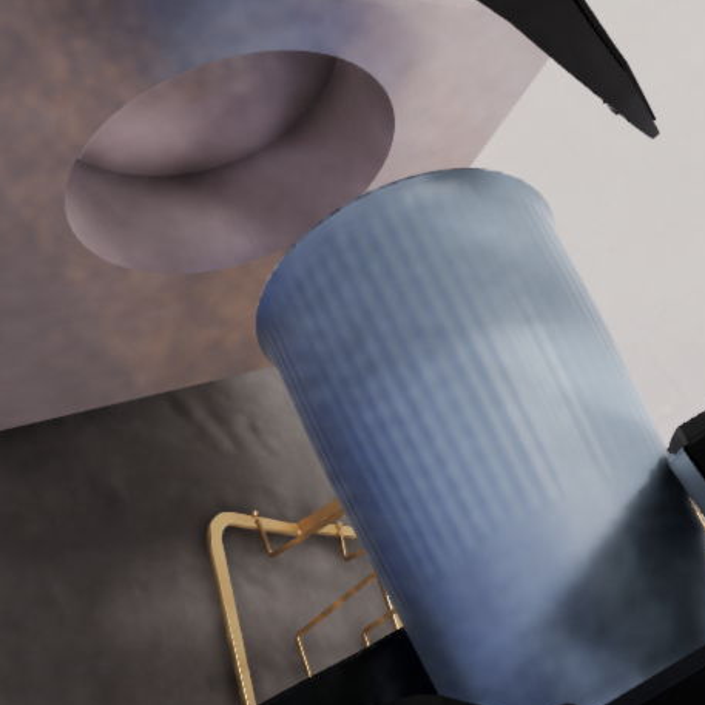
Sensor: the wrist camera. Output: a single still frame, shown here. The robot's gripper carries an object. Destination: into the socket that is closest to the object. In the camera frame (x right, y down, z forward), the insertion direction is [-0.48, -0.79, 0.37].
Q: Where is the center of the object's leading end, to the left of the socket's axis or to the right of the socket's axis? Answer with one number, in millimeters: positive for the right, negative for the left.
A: 25.7
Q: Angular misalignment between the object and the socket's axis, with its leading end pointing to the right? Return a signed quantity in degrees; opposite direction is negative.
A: 3
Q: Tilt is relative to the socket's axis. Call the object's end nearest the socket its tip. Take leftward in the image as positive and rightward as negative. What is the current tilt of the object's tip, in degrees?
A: -3°
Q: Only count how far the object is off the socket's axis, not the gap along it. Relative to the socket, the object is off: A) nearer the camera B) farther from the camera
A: B
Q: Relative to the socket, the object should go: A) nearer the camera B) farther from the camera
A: A
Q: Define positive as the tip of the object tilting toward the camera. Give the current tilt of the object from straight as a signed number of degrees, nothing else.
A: -12
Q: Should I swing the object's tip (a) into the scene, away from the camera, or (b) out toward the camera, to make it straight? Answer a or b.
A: b
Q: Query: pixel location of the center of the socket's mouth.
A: (246, 176)
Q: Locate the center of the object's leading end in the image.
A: (413, 287)
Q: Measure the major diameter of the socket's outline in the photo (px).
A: 343 px
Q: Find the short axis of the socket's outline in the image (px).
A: 201 px
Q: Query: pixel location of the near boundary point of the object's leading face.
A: (375, 186)
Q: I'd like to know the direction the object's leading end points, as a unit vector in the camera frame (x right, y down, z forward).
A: [-0.42, -0.71, 0.56]
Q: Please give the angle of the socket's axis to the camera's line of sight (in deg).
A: 55°
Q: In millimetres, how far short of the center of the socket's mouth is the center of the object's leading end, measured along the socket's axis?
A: 41.7 mm
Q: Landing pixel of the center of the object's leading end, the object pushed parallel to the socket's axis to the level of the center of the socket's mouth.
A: (350, 171)
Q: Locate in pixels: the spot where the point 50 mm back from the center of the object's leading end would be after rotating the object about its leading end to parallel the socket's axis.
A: (504, 452)
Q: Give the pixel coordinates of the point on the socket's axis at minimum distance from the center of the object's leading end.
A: (309, 307)
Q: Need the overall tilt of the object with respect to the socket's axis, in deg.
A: 12°
